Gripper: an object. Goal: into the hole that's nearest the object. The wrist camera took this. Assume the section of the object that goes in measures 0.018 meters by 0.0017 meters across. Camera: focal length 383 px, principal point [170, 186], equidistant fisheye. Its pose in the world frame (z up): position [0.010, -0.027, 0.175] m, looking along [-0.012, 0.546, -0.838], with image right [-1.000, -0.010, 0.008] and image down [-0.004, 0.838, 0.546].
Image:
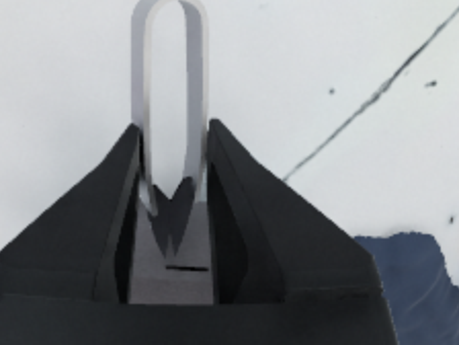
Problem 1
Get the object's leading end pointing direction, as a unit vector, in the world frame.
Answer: [-0.01, 1.00, -0.06]
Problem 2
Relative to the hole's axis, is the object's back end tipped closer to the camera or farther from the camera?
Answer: Closer
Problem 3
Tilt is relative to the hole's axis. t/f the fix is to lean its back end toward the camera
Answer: false
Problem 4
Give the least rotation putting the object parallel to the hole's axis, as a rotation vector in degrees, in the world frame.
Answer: [3, 0, 0]
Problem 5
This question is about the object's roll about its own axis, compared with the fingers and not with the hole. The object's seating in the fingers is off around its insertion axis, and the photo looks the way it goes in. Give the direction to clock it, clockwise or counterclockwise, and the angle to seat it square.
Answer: clockwise, 20.5°
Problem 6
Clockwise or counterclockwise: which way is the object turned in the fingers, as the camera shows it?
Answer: counterclockwise
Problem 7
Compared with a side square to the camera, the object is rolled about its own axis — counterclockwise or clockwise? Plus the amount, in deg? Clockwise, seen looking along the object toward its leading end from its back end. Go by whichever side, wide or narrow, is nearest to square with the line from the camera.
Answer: Counterclockwise, 21.5°
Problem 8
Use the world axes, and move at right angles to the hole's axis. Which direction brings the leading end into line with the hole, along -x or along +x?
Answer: -x
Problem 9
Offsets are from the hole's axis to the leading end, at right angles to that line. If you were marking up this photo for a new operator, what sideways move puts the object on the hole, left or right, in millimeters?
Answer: Right, 7 mm
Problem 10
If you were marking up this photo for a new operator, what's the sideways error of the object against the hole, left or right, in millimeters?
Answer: Left, 7 mm
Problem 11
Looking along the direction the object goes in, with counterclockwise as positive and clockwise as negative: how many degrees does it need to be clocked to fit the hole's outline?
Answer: -26.7°
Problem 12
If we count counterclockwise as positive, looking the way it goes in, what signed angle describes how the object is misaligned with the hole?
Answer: 26.7°
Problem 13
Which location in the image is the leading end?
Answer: [170, 258]
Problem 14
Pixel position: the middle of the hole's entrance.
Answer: [186, 268]
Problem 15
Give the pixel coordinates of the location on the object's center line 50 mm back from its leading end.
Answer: [170, 158]
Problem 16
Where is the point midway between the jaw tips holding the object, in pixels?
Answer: [173, 134]
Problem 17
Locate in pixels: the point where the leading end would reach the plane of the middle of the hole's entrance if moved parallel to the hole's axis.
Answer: [169, 268]
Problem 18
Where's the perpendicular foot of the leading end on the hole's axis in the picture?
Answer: [187, 258]
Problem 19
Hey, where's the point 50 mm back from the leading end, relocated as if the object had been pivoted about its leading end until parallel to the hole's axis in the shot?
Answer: [171, 153]
